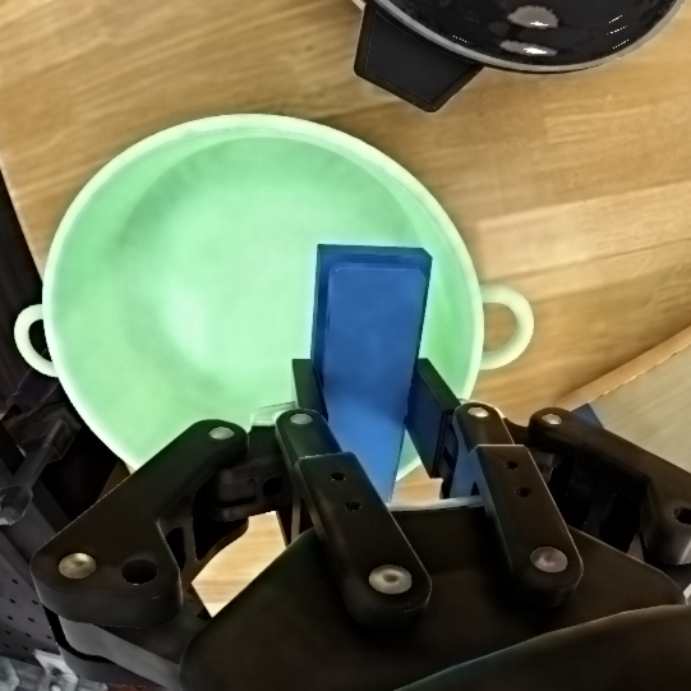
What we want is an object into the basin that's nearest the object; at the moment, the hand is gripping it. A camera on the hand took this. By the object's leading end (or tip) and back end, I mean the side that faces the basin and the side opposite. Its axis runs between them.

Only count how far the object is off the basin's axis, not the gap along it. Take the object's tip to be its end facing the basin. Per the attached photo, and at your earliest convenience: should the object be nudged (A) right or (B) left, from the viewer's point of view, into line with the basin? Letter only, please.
B
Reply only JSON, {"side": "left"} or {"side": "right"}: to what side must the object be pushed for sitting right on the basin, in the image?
{"side": "left"}
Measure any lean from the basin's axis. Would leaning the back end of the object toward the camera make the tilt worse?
Yes
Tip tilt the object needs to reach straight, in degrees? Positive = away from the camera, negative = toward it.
-3.7°
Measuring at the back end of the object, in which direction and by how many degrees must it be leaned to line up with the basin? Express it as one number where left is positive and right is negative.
+7.4°
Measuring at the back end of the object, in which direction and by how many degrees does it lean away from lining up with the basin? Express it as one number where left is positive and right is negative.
-7.4°
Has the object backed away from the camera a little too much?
Yes
